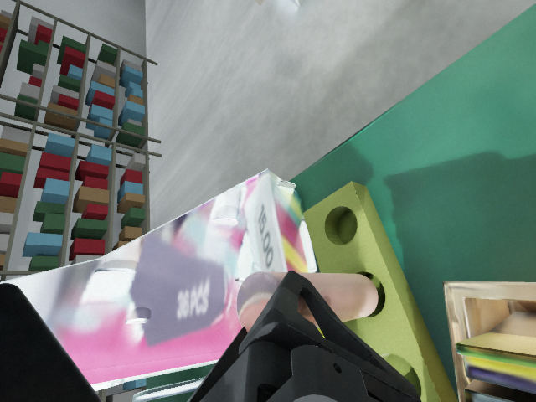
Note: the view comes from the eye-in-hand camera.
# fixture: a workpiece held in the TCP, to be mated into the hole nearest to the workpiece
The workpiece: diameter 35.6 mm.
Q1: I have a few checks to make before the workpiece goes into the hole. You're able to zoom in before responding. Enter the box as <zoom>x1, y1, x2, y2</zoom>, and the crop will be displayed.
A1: <zoom>280, 210, 450, 380</zoom>
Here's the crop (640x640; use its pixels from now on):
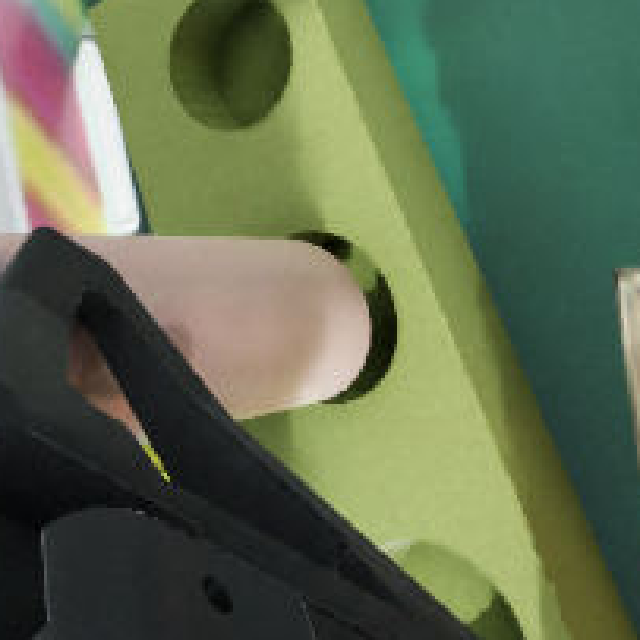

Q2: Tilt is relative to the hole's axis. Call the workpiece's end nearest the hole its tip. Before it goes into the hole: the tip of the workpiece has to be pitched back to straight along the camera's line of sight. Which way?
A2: Toward the lens

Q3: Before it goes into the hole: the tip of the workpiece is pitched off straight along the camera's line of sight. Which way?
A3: Away from the lens

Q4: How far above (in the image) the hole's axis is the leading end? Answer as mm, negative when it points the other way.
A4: 0

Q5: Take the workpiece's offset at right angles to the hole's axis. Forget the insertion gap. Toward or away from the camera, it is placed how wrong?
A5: Too far away from the camera

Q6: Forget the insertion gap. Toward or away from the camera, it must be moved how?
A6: Toward the camera

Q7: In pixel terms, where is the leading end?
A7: (294, 319)

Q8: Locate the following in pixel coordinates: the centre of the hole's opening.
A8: (319, 315)

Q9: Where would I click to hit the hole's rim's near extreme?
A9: (396, 309)

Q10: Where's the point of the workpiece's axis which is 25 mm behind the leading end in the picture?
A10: (245, 324)

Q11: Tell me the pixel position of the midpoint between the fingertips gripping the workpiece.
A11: (5, 324)

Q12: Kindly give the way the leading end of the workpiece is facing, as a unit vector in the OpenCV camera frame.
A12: [0.65, 0.19, 0.74]

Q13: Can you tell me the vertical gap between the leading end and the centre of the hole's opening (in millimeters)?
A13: 5

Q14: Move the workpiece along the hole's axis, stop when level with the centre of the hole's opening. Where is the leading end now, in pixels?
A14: (307, 318)
